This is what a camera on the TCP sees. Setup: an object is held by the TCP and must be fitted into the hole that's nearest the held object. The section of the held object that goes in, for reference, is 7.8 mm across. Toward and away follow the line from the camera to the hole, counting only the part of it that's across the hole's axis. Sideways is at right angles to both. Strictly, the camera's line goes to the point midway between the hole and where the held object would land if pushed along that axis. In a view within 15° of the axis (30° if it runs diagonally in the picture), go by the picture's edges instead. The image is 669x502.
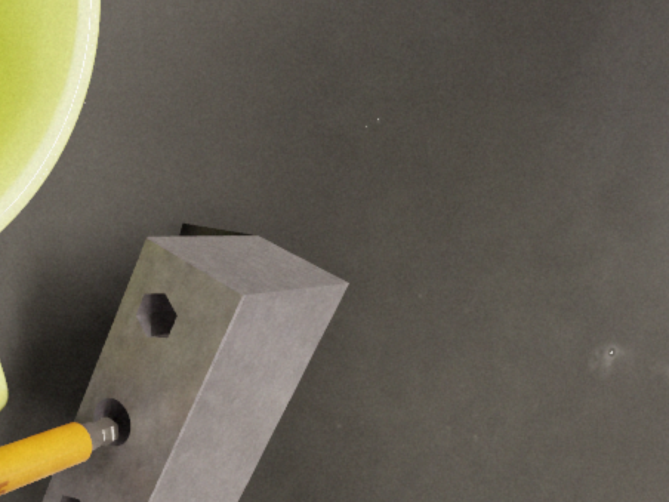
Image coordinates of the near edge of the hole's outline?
(129, 416)
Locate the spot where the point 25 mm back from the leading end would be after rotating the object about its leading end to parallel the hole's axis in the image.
(25, 453)
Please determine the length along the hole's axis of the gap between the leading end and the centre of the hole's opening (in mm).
0.5 mm
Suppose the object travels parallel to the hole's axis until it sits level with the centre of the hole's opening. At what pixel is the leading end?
(113, 428)
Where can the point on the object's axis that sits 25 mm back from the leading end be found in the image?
(29, 460)
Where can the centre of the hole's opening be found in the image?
(111, 421)
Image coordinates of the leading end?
(111, 428)
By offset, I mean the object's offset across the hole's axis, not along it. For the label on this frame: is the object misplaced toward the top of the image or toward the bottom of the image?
Bottom
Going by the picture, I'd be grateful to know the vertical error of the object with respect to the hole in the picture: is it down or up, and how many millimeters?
Down, 1.3 mm
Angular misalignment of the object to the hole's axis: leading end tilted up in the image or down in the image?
up
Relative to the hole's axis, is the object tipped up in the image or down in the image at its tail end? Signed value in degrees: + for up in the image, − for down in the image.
-3.0
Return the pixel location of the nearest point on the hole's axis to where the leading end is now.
(110, 422)
